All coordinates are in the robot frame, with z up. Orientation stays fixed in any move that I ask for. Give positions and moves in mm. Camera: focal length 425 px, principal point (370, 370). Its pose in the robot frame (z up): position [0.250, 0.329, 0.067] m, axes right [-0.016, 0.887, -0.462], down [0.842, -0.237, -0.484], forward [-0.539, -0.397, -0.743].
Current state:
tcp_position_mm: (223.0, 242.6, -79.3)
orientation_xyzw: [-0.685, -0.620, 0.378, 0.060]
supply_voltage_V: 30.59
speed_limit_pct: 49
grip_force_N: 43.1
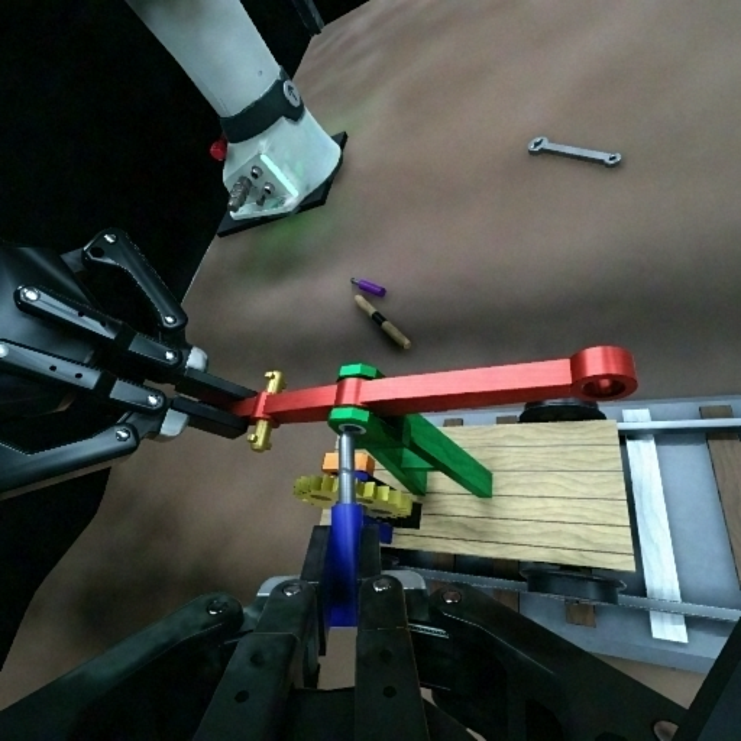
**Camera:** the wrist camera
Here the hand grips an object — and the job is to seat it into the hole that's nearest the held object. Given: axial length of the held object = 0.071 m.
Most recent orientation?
[-0.685, -0.620, 0.378, 0.060]

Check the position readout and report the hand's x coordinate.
223.0 mm
